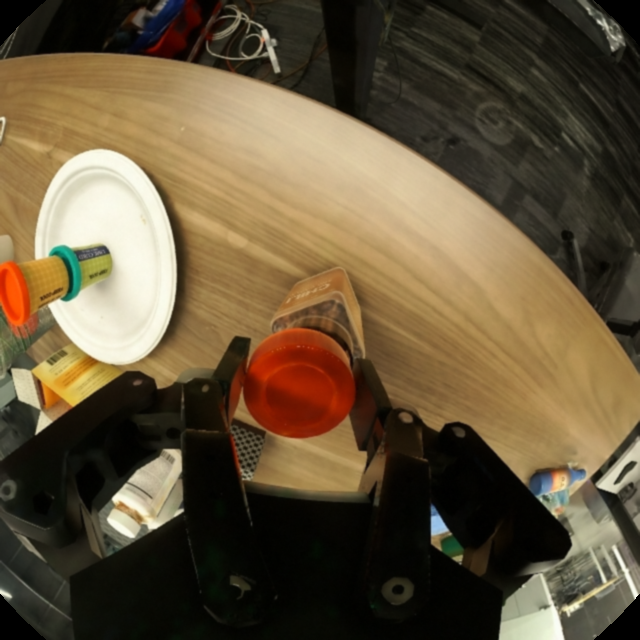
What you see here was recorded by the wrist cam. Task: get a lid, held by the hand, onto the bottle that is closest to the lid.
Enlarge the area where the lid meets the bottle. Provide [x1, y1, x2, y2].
[230, 250, 410, 430]
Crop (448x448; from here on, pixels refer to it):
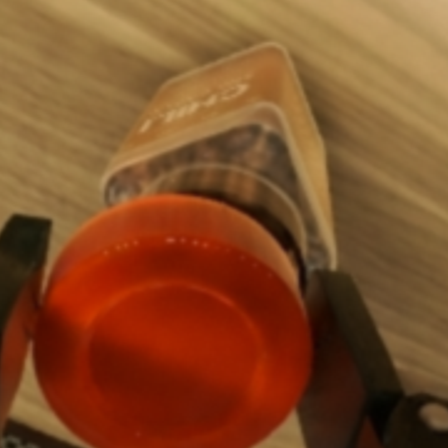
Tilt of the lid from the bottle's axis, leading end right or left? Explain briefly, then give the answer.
Leading end at (172, 315)
10 mm back along its center line: (172, 345)
If it were straight, that would be at (163, 347)
The difference has a component of 8.3 px right
At about 6.26 px/mm, that's 8.3 / 6.26 = 1.3 mm
Its back end leans asin(1.3 / 10) = 7° that way, so its leading end points left
Answer: Left
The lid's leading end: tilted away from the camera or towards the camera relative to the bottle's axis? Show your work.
Leading end at (172, 315)
10 mm back along its center line: (172, 345)
If it were straight, that would be at (163, 347)
The difference has a component of 4.2 px towards the camera
At about 5.02 px/mm, that's 4.2 / 5.02 = 0.8 mm
Its back end leans asin(0.8 / 10) = 5° that way, so its leading end points away from the camera
Answer: Away
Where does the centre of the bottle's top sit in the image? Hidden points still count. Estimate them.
(207, 281)
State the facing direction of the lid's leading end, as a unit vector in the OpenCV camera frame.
[-0.06, -0.31, 0.95]
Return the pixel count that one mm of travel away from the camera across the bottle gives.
4.6
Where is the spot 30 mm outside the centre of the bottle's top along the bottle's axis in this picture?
(185, 377)
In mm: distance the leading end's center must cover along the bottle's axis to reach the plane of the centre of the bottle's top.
12.6 mm
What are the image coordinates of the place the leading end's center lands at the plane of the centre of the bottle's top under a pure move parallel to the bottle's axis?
(182, 279)
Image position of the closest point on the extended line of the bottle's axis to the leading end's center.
(199, 317)
